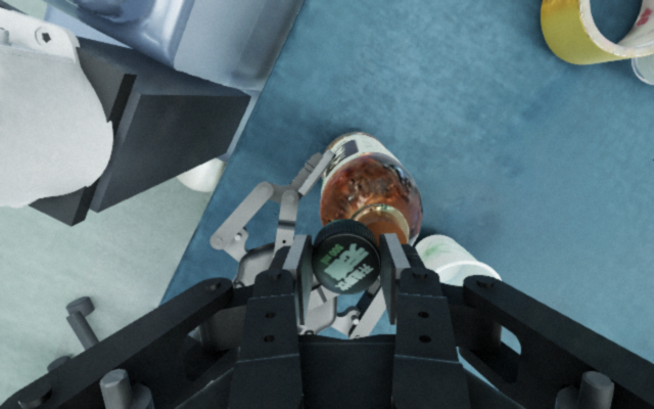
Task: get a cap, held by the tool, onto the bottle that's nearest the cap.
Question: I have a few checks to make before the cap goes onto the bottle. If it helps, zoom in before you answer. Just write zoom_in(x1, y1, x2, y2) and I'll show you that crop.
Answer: zoom_in(240, 160, 440, 360)
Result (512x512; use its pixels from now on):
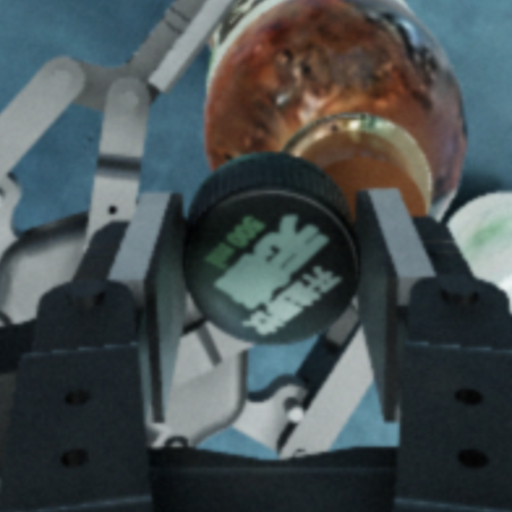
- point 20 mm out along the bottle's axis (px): (371, 268)
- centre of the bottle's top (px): (359, 220)
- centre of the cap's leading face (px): (269, 229)
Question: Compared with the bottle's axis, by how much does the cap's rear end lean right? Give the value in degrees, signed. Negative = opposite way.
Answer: 0.0
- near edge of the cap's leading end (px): (258, 151)
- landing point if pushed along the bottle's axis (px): (269, 221)
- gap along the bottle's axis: 4 mm
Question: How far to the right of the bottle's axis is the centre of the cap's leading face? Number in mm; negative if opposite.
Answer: -17
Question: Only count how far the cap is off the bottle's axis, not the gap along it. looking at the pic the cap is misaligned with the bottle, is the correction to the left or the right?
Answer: to the right
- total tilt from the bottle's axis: 0.2°
